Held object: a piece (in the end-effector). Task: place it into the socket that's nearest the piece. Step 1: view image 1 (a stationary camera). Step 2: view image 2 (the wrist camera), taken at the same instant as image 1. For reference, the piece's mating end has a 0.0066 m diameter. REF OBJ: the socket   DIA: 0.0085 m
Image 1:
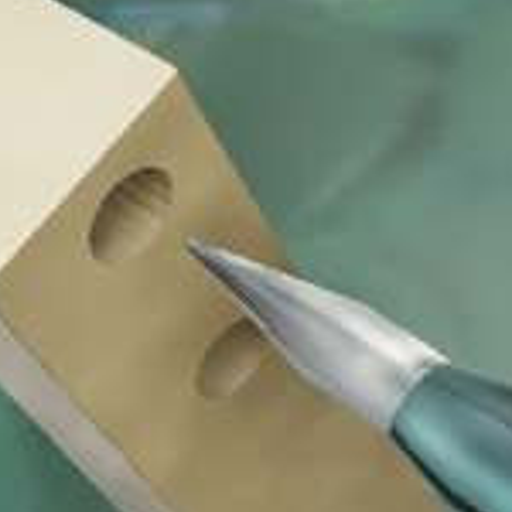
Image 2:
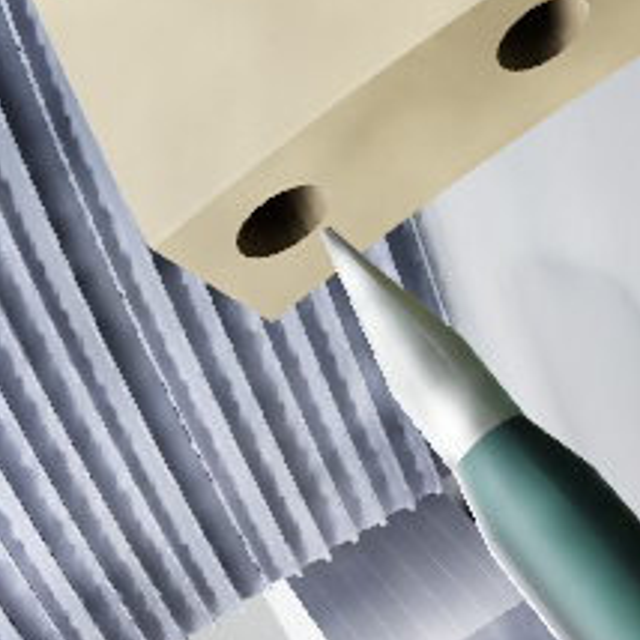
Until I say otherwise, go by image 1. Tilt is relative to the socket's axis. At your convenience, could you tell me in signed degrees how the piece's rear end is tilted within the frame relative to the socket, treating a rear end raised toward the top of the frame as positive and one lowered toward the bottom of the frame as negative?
-2°

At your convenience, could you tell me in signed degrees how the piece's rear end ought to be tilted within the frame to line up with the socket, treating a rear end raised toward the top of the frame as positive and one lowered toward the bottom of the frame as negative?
+2°

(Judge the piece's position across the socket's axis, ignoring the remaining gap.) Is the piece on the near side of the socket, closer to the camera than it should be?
No

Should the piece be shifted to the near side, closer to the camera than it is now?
Yes

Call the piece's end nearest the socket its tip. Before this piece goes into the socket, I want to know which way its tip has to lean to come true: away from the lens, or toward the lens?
Away from the lens

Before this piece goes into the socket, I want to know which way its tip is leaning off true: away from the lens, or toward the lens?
Toward the lens
